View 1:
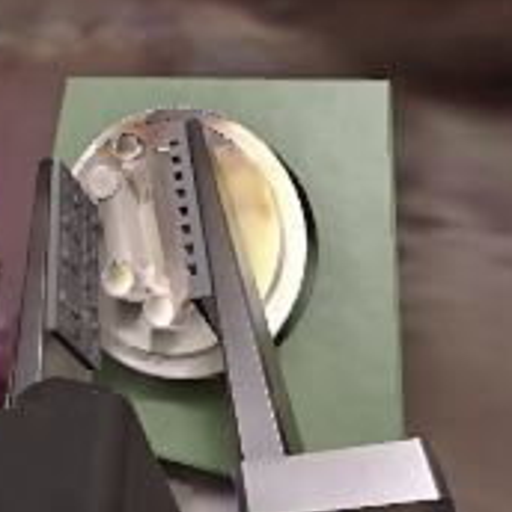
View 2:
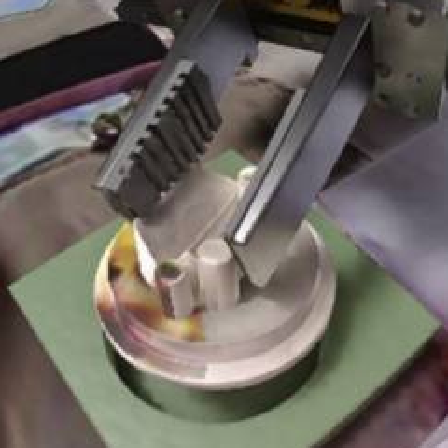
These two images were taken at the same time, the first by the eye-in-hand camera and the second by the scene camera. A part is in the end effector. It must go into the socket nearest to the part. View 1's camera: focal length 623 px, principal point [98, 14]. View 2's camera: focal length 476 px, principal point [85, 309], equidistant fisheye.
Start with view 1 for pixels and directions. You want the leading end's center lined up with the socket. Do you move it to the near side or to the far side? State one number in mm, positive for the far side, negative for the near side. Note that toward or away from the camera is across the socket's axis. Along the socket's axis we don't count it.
0.7
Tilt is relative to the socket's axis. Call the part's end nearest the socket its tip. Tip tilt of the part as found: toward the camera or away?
As found, the tip is tilted 4° away from the camera.
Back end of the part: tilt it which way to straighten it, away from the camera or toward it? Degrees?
Away from the camera, 4°
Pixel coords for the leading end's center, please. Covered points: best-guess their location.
[175, 233]
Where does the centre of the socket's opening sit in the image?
[188, 237]
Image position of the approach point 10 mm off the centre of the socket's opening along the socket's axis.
[178, 231]
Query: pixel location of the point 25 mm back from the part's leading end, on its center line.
[150, 221]
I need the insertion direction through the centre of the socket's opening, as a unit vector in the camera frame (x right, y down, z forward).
[0.40, 0.44, 0.81]
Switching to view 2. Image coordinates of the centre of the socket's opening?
[214, 311]
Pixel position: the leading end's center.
[214, 282]
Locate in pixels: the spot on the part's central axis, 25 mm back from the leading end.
[208, 216]
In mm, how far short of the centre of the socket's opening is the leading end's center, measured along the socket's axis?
14.5 mm
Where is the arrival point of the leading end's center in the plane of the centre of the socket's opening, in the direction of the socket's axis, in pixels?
[216, 308]
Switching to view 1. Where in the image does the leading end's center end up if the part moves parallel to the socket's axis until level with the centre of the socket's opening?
[189, 240]
